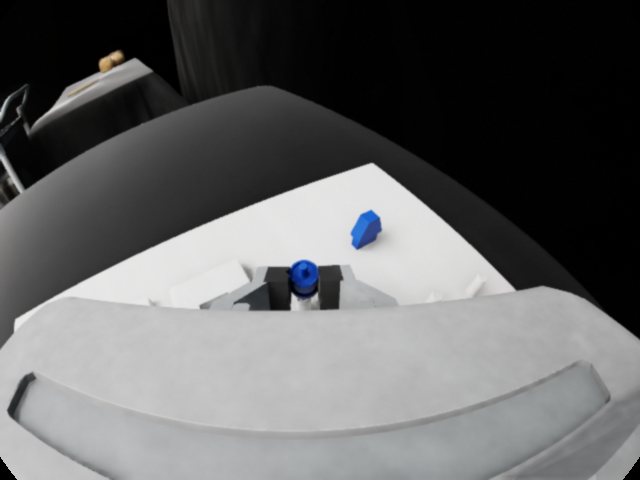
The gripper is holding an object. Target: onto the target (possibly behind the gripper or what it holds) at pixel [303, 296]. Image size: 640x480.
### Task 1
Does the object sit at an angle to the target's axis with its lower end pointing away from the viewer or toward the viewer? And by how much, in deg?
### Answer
9° away

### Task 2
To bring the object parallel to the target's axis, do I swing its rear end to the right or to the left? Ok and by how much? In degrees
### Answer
1° right

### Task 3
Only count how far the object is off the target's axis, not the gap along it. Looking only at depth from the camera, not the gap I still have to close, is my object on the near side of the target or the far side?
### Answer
It's on the near side.

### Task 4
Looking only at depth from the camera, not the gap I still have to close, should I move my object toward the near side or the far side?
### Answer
Toward the far side.
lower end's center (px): [304, 285]
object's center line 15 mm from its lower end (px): [304, 272]
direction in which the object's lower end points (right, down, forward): [-0.03, 0.53, 0.85]
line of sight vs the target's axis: 28°
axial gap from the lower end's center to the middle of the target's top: 15.7 mm
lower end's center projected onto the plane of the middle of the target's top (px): [304, 300]
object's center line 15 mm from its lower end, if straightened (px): [304, 267]
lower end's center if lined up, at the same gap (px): [303, 281]
